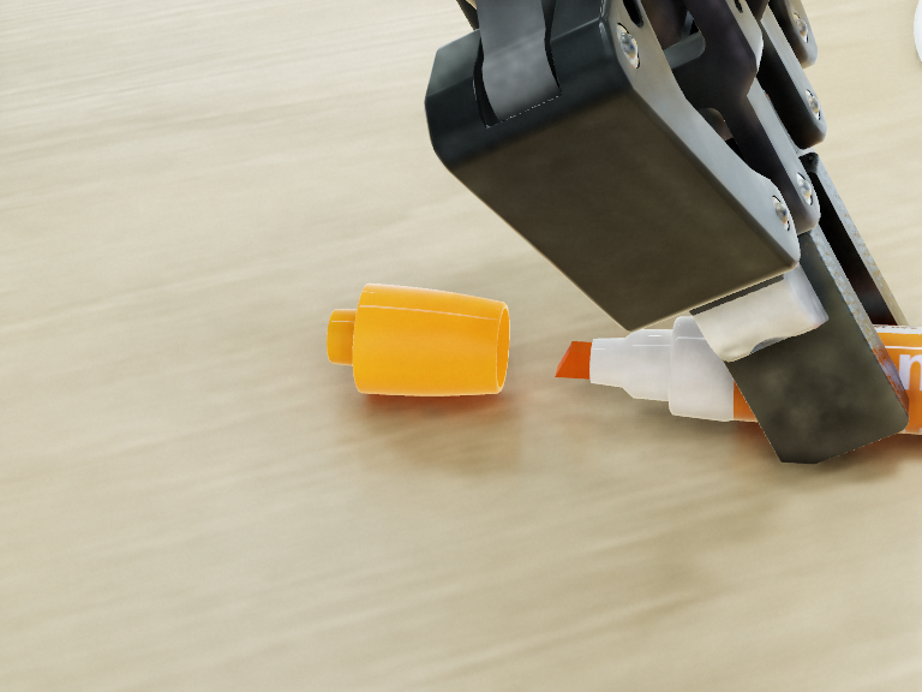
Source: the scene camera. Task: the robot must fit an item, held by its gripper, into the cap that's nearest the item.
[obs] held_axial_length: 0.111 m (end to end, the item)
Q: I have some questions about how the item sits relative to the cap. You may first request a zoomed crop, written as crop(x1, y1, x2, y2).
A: crop(470, 190, 740, 460)
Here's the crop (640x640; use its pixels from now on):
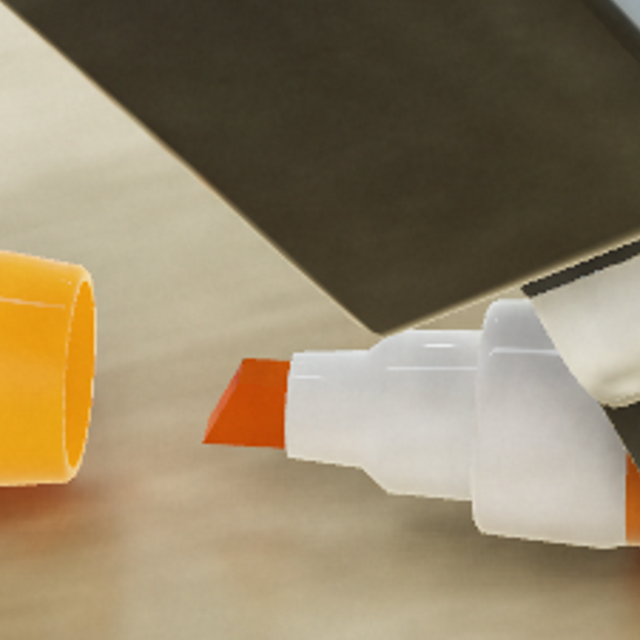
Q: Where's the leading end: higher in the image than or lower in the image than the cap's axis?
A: lower
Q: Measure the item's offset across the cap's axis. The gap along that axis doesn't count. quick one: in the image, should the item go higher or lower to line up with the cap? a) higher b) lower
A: a
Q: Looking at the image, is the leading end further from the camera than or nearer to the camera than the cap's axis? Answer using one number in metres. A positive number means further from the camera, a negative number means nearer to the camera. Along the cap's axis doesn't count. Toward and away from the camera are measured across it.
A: 0.0017
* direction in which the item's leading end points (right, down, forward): [-0.98, -0.06, 0.16]
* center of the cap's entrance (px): (78, 374)
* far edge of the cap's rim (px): (92, 375)
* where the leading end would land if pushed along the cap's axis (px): (80, 403)
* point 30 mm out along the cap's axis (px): (514, 404)
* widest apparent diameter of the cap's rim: 186 px
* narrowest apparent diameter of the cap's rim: 28 px
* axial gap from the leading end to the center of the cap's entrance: 0.0087 m
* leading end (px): (205, 412)
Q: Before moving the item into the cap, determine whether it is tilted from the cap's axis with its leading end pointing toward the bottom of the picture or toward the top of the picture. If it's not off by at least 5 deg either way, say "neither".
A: neither
